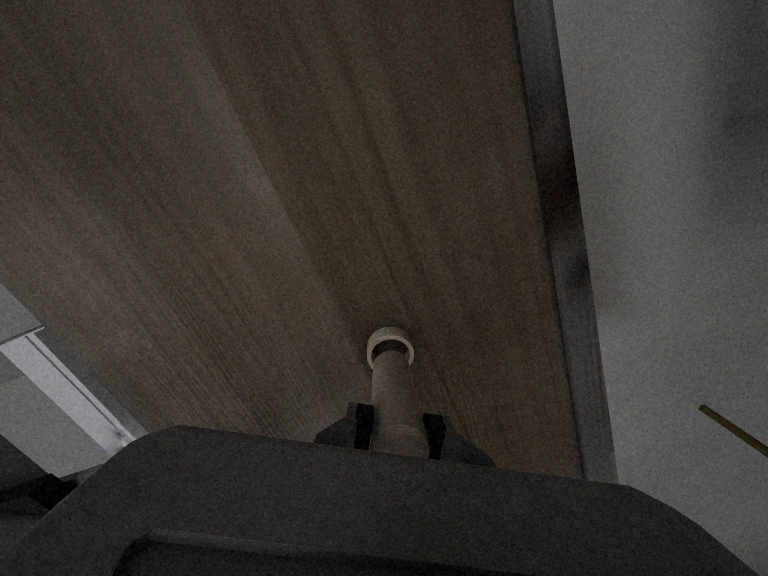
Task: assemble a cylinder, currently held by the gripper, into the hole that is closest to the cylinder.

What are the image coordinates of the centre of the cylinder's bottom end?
[390, 367]
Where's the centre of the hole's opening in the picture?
[390, 356]
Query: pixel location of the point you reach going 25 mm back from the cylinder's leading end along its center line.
[392, 383]
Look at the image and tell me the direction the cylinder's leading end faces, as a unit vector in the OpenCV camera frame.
[-0.02, -0.19, 0.98]
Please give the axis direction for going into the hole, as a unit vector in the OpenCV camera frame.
[-0.04, -0.37, 0.93]
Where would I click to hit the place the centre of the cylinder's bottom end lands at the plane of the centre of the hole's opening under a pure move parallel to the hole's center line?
[390, 359]
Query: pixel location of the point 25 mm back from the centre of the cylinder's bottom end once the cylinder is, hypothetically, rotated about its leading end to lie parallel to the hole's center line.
[393, 388]
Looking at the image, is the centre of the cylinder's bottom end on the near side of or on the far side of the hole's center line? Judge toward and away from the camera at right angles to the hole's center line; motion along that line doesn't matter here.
Far side
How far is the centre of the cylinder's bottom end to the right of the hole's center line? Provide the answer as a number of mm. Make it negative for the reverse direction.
-0.5
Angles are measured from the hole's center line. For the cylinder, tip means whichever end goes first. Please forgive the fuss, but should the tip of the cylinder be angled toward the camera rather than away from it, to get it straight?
Yes
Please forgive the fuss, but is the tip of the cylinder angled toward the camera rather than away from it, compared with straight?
No
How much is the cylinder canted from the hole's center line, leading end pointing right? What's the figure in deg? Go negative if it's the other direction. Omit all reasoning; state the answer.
0
